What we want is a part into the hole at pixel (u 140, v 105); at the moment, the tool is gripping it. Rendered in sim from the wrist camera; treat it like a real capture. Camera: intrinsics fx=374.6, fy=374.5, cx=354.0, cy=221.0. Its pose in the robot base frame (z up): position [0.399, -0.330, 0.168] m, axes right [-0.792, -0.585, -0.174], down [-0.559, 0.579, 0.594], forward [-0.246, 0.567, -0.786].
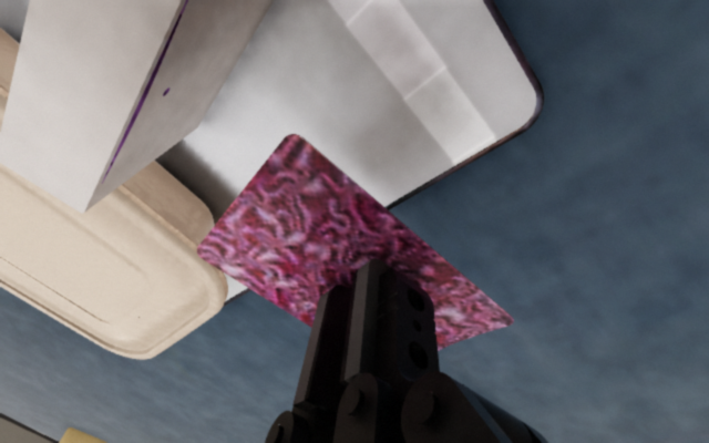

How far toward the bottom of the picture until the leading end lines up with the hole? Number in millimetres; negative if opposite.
-4.9

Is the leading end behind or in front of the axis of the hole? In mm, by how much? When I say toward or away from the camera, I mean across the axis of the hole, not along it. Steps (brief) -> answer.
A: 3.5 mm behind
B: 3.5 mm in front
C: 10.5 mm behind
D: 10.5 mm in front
Leading end at [236, 197], hole at [140, 105]
Gap along the axis ≈ 34.4 mm
Pushed straight in, it lands at [124, 117]
Its miss has a component of 4.6 px toward the viewer
Scale that way ≈ 1.3 px/mm
Offset = 4.6 / 1.3 = 3.5 mm
So: B

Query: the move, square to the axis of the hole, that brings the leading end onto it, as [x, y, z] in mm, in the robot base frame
[-0.1, -1.3, -5.9]

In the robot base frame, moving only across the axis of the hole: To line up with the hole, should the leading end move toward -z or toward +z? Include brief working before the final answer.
Move toward the bottom of the picture ≈ -4.9 mm, along [0.04, 0.75, 0.67]
Move away from the viewer ≈ 3.5 mm, along [0.04, 0.66, -0.75]
z: -4.9 × 0.67 + 3.5 × -0.75 = -5.9 mm
So: -z

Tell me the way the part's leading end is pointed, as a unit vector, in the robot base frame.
[1.00, -0.06, 0.01]

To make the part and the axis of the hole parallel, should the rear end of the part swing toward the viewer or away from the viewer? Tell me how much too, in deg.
0°

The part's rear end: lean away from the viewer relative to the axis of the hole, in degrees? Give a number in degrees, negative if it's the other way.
0

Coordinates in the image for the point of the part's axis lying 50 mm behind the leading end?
[367, 291]

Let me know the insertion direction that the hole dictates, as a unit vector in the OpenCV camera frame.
[-0.76, -0.59, -0.28]

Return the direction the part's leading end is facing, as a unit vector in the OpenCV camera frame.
[-0.76, -0.59, -0.29]
